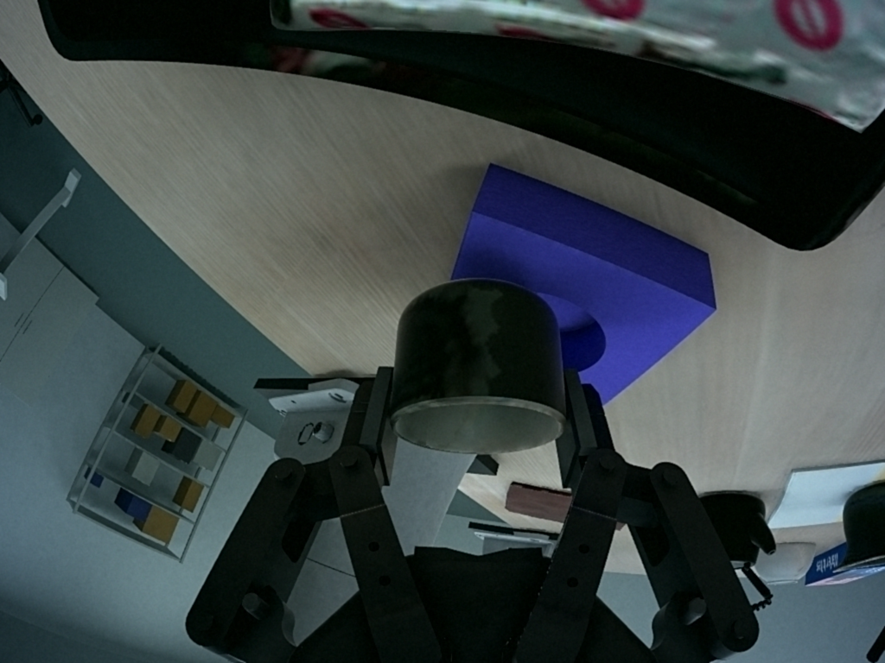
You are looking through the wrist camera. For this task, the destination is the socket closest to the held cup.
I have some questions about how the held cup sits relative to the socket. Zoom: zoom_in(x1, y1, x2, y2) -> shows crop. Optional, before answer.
zoom_in(270, 30, 720, 480)
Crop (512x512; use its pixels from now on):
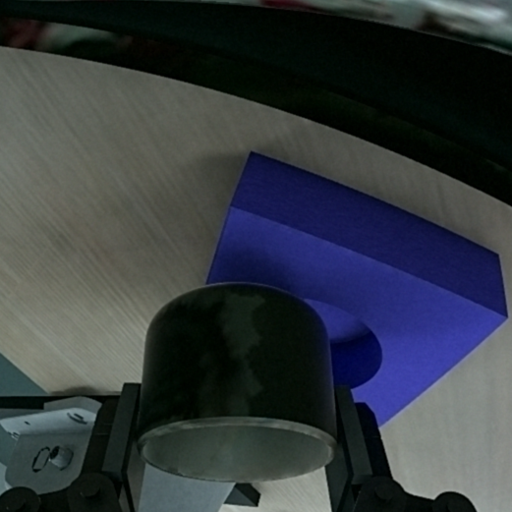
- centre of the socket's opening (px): (302, 351)
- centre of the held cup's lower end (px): (237, 327)
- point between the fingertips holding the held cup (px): (236, 411)
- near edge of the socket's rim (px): (319, 300)
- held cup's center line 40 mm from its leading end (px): (236, 445)
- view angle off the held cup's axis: 58 deg
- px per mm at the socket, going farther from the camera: 1.5
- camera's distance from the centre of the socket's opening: 19.1 cm
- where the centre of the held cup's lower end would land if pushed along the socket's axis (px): (247, 293)
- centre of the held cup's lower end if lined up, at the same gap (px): (295, 383)
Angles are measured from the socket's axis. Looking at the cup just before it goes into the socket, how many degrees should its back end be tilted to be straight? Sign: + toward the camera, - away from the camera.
+3°
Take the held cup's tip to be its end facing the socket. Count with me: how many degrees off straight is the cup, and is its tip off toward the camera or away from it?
3 degrees, toward the camera.
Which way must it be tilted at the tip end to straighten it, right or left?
right
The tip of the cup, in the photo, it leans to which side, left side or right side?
left
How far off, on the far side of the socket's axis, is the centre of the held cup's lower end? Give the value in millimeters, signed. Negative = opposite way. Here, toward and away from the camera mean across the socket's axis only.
-25
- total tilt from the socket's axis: 14 deg
